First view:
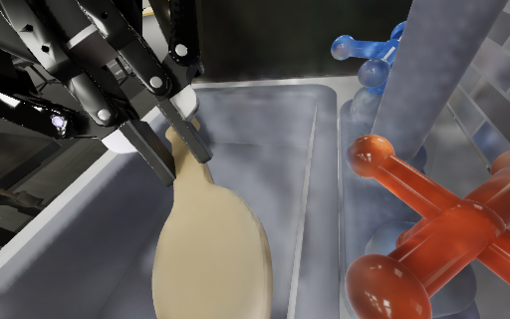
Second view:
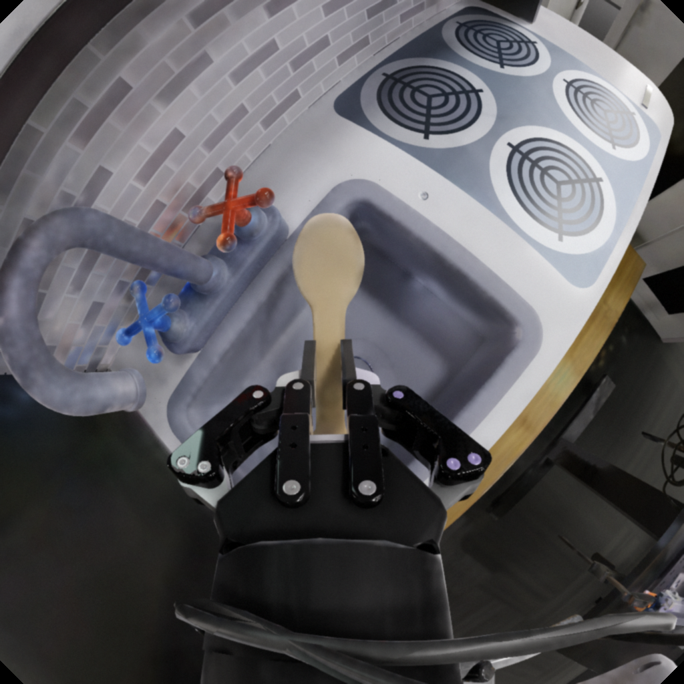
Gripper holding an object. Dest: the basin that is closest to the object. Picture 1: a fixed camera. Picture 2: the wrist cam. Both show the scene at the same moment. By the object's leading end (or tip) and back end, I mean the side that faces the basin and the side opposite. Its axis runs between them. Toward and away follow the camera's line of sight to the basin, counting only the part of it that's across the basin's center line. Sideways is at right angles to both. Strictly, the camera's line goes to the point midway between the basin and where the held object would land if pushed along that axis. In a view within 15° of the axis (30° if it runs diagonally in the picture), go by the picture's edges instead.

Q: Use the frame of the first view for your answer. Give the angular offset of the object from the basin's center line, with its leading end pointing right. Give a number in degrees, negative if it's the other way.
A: +10
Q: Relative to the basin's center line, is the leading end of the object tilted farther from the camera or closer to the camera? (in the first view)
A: Closer
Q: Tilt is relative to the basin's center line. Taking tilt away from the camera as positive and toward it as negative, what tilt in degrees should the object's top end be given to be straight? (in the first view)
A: -11°
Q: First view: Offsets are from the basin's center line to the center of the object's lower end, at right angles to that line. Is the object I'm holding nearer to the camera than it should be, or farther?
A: It's nearer than it should be.
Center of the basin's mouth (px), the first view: [201, 170]
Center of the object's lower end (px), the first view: [193, 182]
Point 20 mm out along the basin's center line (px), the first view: [189, 151]
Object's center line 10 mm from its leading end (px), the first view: [182, 171]
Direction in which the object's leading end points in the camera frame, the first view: [0.41, 0.67, 0.62]
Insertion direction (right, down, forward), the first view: [0.17, 0.68, 0.71]
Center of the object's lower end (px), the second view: [333, 343]
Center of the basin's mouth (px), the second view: [333, 381]
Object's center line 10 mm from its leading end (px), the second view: [333, 345]
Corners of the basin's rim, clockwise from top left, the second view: [355, 188], [530, 332], [314, 553], [174, 414]
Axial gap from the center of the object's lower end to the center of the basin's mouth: 17.7 mm
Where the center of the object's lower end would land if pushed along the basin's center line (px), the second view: [338, 343]
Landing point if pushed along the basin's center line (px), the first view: [205, 198]
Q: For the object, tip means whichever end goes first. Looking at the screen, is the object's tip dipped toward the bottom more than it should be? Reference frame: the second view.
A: No
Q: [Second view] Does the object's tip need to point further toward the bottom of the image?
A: Yes
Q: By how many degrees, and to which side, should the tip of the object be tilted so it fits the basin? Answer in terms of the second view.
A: 11° to the right
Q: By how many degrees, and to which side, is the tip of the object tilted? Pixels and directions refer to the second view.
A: 11° to the left
